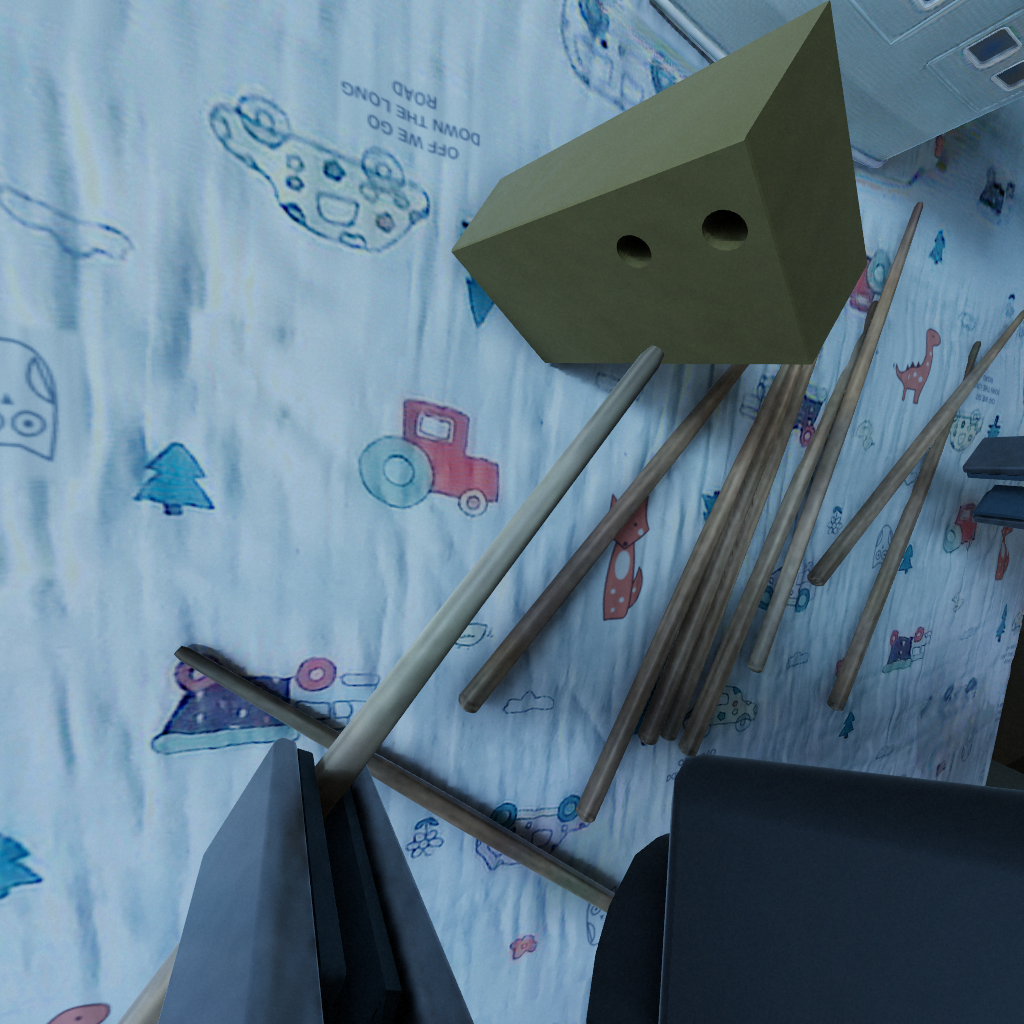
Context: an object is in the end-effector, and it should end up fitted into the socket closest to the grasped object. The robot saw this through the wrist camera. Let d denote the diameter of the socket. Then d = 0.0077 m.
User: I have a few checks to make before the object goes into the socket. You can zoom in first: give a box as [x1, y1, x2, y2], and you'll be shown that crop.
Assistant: [440, 150, 810, 520]
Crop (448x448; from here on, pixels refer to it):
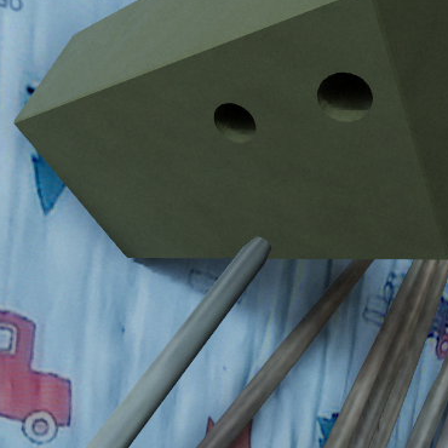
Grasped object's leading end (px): (263, 243)
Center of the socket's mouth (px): (344, 98)
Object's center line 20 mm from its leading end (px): (169, 365)
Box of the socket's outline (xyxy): [317, 72, 372, 121]
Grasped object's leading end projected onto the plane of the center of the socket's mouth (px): (351, 97)

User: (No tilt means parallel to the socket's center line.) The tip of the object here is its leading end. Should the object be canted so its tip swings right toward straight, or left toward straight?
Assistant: Left

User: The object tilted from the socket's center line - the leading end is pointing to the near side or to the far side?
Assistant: Near side

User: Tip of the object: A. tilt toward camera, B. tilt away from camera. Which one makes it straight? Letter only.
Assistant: B

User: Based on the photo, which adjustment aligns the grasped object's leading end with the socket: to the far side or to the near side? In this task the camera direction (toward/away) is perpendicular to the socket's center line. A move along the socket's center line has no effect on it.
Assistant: Far side

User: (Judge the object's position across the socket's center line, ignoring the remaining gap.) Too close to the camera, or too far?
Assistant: Too close.
